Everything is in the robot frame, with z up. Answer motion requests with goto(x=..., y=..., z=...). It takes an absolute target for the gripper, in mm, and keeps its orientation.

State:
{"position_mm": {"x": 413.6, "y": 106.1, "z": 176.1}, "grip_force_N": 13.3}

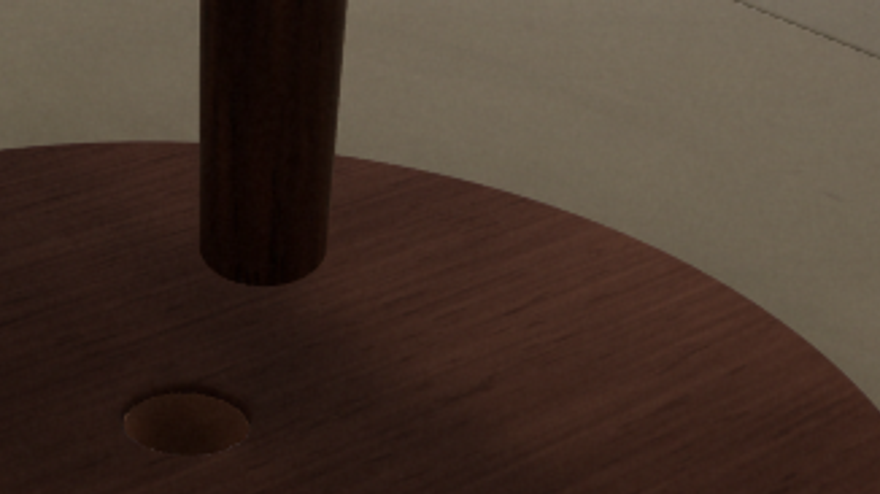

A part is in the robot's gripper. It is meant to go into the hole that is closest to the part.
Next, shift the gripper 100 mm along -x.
goto(x=313.6, y=106.1, z=176.1)
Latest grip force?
13.3 N
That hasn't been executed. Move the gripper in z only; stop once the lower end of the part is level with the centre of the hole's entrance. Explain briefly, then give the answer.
Now at {"x": 413.6, "y": 106.1, "z": 176.1}
Move by {"x": 0.0, "y": 0.0, "z": -17.1}
x: 413.6 + 0.0 = 413.6
y: 106.1 + 0.0 = 106.1
z: 176.1 - 17.1 = 159.0
=> goto(x=413.6, y=106.1, z=159.0)
